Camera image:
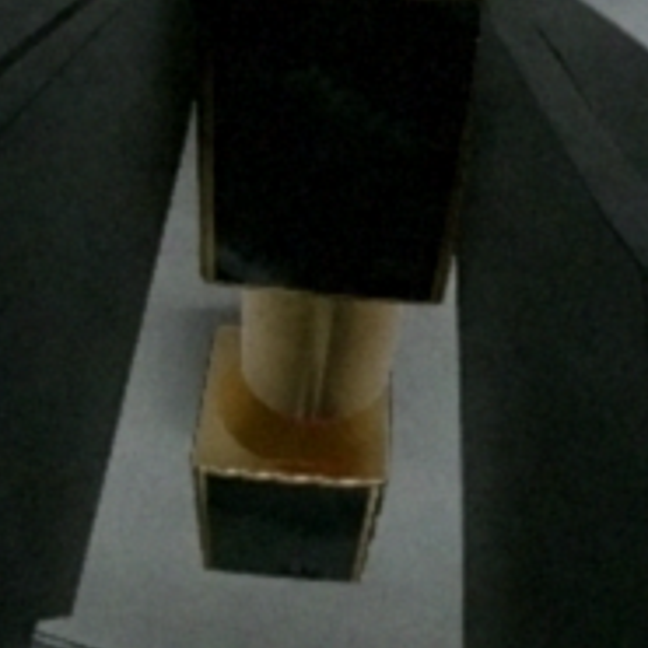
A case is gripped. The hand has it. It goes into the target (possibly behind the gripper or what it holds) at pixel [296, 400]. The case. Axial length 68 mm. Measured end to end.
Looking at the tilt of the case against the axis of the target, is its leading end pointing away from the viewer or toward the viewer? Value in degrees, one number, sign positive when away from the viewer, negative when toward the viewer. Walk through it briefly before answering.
If it were straight, the case would be seen about 32° from end-on
It's seen about 34° from end-on
Its tail end leans 34 - 32 = 2° away from the viewer, so its leading end points toward the viewer
So: -2
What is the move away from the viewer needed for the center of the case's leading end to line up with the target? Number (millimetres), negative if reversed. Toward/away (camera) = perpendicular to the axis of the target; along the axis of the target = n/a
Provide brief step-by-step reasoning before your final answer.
Leading end at [313, 386], target at [296, 400]
Gap along the axis ≈ 4.5 mm
Pushed straight in, it lands at [312, 404]
Its miss has a component of 2.9 px toward the viewer
Scale that way ≈ 6.44 px/mm
Offset = 2.9 / 6.44 = 0.5 mm
So: 0.5
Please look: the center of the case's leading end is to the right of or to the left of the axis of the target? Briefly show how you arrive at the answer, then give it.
Leading end at [313, 386], target at [296, 400]
Gap along the axis ≈ 4.5 mm
Pushed straight in, it lands at [312, 404]
Its miss has a component of 15.9 px to the right
Scale that way ≈ 8.18 px/mm
Offset = 15.9 / 8.18 = 1.9 mm
So: right
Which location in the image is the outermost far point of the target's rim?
[301, 340]
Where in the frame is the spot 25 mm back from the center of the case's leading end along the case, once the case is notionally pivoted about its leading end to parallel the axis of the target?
[325, 263]
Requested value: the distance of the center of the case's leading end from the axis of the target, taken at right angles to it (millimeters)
2.0
